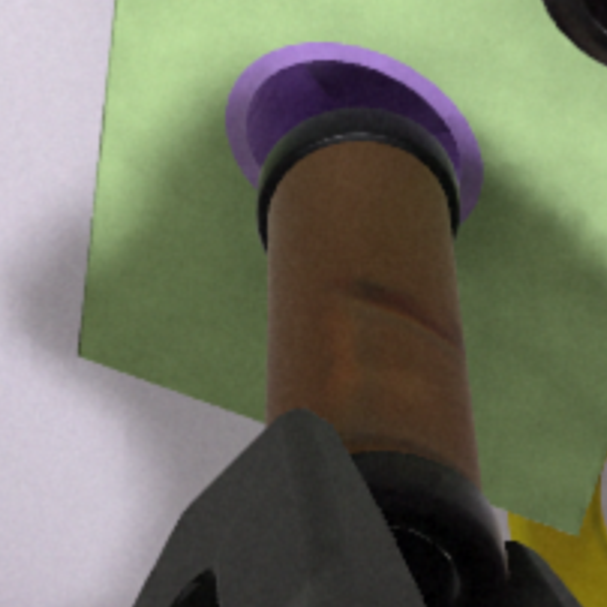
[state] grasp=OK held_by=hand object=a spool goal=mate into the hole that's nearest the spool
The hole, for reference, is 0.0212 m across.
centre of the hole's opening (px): [352, 149]
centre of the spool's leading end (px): [356, 192]
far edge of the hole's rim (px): [319, 219]
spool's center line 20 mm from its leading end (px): [365, 312]
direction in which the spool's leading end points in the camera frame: [-0.01, -0.42, 0.91]
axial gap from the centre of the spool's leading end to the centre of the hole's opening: 5.3 mm
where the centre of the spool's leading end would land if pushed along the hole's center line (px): [373, 155]
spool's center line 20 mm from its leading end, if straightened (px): [286, 346]
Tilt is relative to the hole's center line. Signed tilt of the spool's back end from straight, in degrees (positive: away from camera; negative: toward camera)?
-19°
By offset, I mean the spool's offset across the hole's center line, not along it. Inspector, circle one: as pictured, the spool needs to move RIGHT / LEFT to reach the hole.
Left
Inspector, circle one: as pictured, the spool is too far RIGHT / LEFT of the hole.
Right
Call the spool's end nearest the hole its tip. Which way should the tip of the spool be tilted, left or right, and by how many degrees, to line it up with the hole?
Right, 14 degrees
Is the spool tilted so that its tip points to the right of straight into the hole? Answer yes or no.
no
